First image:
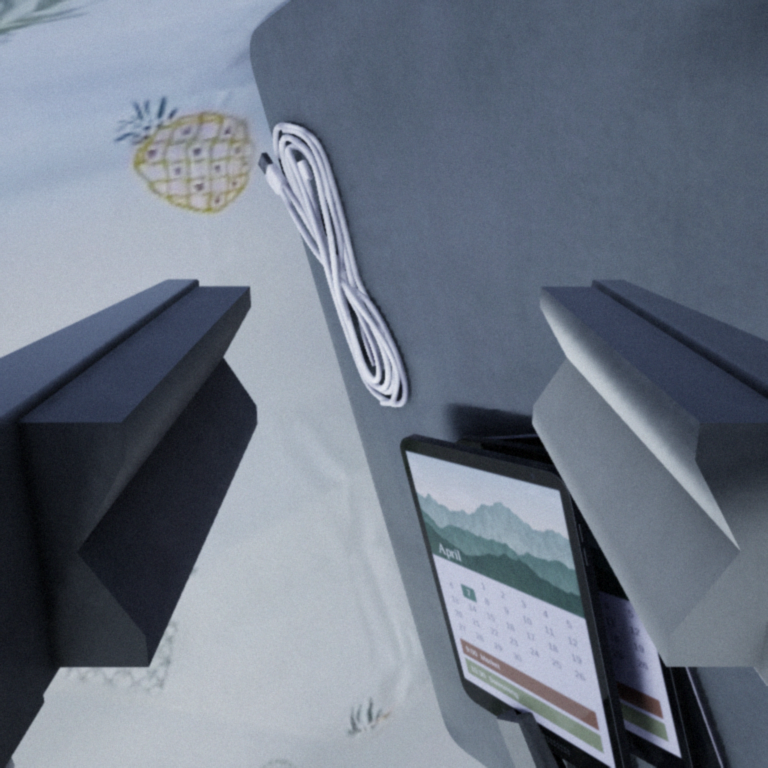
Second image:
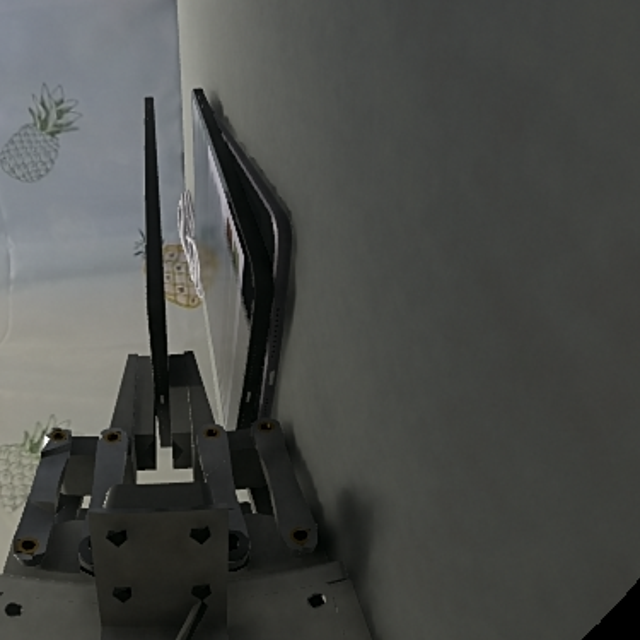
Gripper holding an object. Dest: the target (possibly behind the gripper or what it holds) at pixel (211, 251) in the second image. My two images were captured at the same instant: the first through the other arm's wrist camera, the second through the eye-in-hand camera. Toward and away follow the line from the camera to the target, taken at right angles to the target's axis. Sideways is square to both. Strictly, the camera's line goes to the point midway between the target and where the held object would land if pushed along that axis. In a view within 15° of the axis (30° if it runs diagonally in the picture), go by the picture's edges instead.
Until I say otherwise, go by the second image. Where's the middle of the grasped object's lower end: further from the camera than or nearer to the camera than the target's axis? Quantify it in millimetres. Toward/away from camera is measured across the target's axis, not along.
Further, 16.5 mm
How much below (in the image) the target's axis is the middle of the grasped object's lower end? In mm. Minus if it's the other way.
0.6
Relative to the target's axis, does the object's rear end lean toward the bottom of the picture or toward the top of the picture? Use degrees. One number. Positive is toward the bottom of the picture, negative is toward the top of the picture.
-0.8
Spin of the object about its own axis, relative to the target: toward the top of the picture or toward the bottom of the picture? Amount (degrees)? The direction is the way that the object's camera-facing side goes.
Down, 2.7°
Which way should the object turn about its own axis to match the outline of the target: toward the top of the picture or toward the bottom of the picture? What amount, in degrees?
Up, 2.7°
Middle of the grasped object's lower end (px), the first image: [513, 601]
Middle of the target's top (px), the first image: [564, 600]
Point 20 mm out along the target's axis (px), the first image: [541, 618]
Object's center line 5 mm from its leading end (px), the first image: [507, 605]
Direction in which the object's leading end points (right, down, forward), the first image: [0.78, -0.35, 0.52]
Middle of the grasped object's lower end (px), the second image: [162, 256]
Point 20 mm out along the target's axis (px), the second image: [176, 254]
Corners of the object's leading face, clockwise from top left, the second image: [153, 91], [161, 238], [165, 301], [172, 453]
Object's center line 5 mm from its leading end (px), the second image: [154, 256]
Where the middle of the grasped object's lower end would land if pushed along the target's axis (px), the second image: [208, 252]
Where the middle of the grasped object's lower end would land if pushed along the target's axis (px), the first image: [546, 577]
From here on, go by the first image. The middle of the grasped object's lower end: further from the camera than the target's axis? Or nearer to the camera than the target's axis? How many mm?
Further, 0.7 mm
